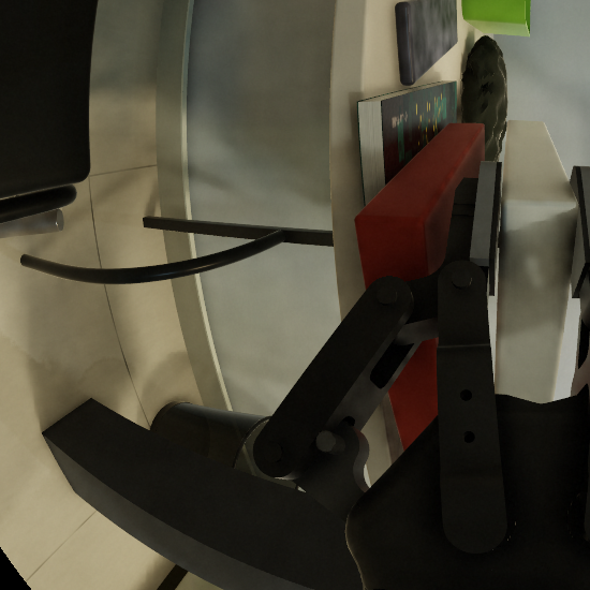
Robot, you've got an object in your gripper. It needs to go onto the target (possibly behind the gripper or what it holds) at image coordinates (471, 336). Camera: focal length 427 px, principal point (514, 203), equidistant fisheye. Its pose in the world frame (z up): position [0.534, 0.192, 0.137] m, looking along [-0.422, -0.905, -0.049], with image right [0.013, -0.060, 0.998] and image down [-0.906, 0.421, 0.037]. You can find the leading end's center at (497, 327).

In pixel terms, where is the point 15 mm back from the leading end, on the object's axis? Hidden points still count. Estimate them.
(525, 328)
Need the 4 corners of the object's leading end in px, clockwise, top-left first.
(507, 119), (496, 371), (490, 532), (501, 199)
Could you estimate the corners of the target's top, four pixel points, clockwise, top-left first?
(485, 122), (488, 375), (464, 533), (423, 220)
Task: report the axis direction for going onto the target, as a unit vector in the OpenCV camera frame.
[-1.00, -0.04, 0.05]
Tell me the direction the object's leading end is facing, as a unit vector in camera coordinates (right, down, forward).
[-1.00, -0.05, -0.02]
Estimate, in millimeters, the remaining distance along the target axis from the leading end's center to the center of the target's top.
15.0 mm
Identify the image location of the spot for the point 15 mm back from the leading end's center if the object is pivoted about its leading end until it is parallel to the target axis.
(525, 329)
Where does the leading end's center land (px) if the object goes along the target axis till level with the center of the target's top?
(470, 326)
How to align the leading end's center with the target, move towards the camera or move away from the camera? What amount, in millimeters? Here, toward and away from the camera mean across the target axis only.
Unclear from this view: somewhere between 0.0 mm and 18.0 mm away. I'd look again from closer, or from another side.
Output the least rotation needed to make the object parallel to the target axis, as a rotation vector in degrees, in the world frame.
[-3, 2, 0]
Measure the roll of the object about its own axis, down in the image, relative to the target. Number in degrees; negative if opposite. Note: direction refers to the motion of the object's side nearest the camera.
-2
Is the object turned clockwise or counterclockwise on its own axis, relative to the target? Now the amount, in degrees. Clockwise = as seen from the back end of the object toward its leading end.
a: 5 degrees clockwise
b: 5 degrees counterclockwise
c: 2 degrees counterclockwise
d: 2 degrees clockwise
d
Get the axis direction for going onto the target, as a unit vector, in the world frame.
[0.00, 0.00, -1.00]
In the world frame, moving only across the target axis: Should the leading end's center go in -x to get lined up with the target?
Yes
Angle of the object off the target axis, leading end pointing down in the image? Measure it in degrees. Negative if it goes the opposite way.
1
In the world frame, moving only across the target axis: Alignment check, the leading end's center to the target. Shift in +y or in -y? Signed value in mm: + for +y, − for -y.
-1.3
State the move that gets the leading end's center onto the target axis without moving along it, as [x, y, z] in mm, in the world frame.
[-9.0, -1.3, 0.0]
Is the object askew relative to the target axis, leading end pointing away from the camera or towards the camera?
Towards
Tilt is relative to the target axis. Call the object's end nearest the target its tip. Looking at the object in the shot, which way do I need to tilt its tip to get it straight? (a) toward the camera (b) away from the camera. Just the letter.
b
